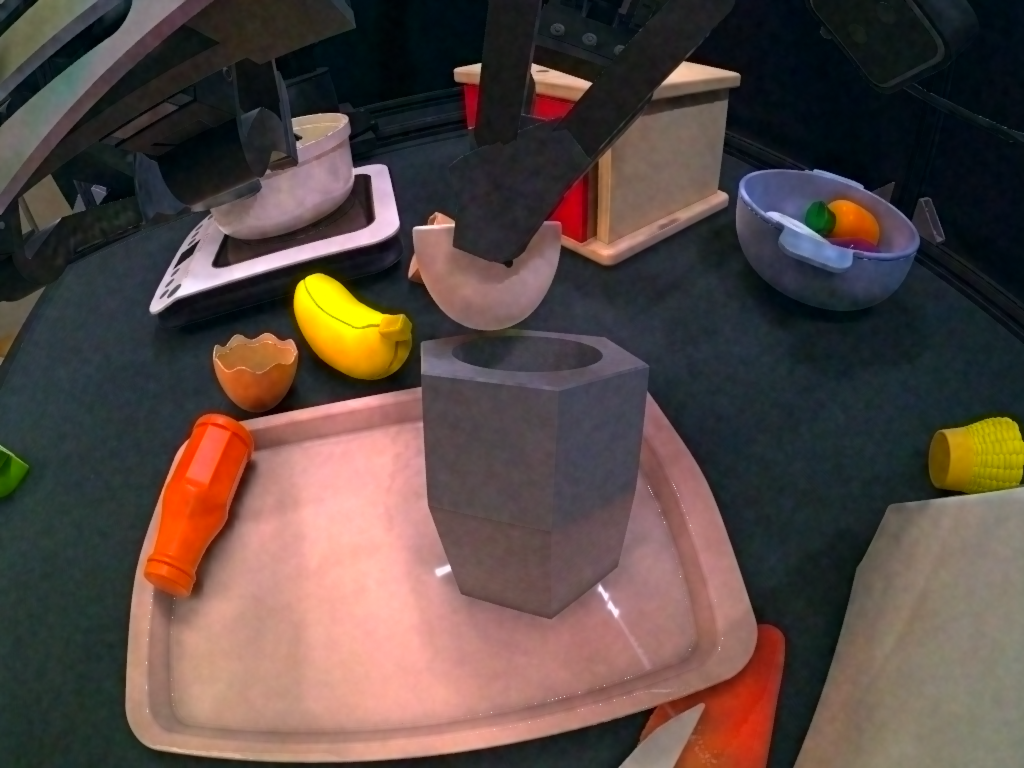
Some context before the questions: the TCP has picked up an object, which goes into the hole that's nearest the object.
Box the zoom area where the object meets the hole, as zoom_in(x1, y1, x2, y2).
zoom_in(330, 150, 650, 470)
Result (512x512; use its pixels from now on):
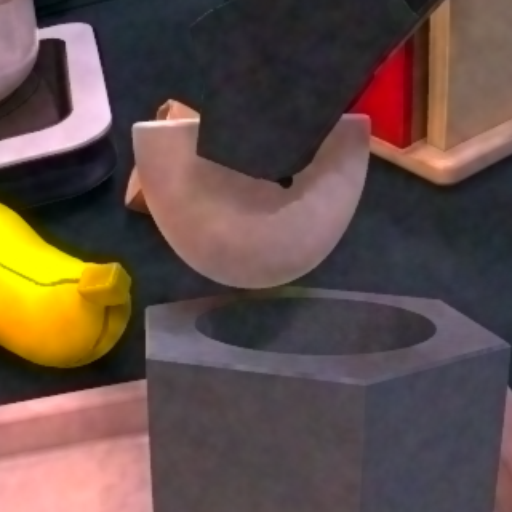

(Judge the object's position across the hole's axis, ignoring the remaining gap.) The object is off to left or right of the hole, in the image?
Left

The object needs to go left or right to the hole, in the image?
Right

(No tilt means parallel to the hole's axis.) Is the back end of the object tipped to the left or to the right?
left

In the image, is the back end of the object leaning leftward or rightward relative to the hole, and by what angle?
Leftward, 2°

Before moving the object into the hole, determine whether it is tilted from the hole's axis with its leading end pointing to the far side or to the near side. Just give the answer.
far side

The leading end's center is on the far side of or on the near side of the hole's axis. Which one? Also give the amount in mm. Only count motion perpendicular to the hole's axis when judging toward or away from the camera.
far side, 8.4 mm

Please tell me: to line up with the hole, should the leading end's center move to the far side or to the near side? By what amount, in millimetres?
near side, 8.4 mm

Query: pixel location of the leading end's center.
(256, 285)

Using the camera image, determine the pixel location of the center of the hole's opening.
(315, 322)

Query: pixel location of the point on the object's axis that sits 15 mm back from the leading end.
(253, 199)

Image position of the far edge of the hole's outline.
(312, 297)

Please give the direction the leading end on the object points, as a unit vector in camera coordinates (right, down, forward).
[0.03, 0.95, 0.32]

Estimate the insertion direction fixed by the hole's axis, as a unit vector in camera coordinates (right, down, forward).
[-0.01, 0.96, 0.30]

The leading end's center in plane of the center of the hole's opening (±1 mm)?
no

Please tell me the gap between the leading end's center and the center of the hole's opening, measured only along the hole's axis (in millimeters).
4.3 mm

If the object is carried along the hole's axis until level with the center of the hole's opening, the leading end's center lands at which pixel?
(256, 310)

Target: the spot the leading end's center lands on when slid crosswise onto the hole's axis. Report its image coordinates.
(316, 296)

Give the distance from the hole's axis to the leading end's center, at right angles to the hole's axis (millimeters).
13.0 mm
